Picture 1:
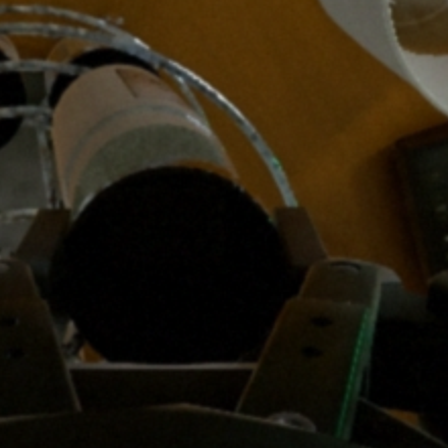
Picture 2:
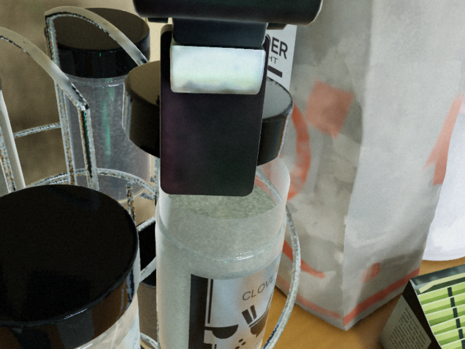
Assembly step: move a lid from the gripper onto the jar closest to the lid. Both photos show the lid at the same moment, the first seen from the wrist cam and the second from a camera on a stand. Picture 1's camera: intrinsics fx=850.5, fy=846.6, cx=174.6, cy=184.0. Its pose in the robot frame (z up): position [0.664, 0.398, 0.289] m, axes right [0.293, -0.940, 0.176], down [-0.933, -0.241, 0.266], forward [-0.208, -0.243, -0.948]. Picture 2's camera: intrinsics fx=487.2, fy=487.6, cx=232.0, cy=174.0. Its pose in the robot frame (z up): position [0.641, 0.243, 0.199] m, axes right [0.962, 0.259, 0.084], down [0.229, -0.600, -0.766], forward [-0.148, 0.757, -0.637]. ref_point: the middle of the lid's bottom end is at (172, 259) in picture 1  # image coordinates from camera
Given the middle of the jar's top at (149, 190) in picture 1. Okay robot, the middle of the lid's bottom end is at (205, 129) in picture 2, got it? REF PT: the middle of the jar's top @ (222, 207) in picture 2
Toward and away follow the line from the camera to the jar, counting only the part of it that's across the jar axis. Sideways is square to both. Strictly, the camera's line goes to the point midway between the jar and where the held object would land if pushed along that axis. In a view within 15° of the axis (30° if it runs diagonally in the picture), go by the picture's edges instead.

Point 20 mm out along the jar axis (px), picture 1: (163, 214)
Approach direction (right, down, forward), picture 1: [-0.18, -0.27, 0.95]
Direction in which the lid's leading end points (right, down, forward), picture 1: [-0.02, -0.20, 0.98]
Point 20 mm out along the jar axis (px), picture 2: (226, 158)
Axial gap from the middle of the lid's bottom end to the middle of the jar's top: 30.2 mm
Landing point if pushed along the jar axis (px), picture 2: (200, 207)
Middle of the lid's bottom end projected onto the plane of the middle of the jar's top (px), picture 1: (151, 216)

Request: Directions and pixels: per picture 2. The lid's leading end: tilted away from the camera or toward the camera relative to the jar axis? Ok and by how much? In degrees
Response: Toward, 9°

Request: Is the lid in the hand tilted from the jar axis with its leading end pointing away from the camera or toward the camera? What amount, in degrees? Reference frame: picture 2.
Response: Toward, 9°

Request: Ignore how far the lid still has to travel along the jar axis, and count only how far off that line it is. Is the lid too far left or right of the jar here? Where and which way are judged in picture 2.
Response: left

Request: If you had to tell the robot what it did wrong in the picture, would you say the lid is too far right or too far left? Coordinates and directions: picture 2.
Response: I'd say it's too far left.

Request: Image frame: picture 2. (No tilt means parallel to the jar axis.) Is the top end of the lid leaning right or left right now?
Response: Right

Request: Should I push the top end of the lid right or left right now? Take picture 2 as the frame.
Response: Left

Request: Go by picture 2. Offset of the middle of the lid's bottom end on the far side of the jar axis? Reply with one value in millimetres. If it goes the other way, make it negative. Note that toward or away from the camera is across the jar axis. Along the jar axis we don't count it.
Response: -0.7

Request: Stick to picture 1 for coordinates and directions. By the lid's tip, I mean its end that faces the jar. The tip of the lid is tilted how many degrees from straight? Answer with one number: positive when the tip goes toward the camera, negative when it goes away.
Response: -8°

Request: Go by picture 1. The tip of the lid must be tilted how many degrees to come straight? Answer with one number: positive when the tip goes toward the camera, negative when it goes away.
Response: +8°
